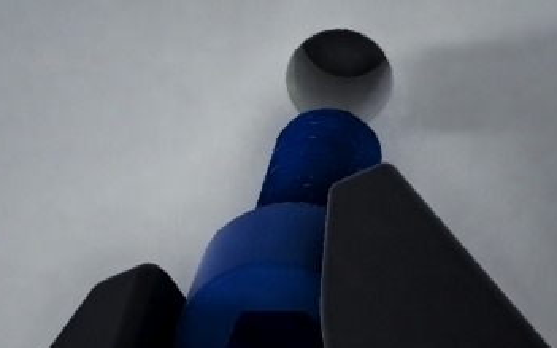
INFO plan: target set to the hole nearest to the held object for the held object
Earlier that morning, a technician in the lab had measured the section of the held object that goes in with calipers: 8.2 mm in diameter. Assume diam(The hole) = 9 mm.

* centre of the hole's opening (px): (339, 80)
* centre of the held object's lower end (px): (328, 153)
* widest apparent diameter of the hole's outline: 105 px
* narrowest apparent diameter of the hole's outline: 97 px
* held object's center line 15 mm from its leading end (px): (307, 249)
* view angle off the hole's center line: 19°
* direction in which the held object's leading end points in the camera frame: [0.16, -0.36, 0.92]
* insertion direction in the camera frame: [0.12, -0.30, 0.94]
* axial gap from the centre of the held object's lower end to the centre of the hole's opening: 13 mm
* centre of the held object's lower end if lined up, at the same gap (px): (330, 133)
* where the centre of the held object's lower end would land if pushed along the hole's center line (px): (337, 98)
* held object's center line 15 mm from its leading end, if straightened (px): (315, 238)
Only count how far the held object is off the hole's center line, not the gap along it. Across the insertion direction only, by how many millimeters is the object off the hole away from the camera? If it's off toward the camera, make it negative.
+2 mm
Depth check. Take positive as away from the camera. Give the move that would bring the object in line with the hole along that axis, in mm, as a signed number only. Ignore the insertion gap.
-2
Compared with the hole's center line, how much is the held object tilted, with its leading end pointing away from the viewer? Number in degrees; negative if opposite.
-4
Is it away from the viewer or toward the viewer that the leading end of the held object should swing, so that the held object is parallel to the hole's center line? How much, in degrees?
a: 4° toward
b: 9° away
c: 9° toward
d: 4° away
d
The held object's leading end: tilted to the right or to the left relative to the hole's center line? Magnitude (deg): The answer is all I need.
2° right
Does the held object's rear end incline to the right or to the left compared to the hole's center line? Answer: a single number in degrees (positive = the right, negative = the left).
-2
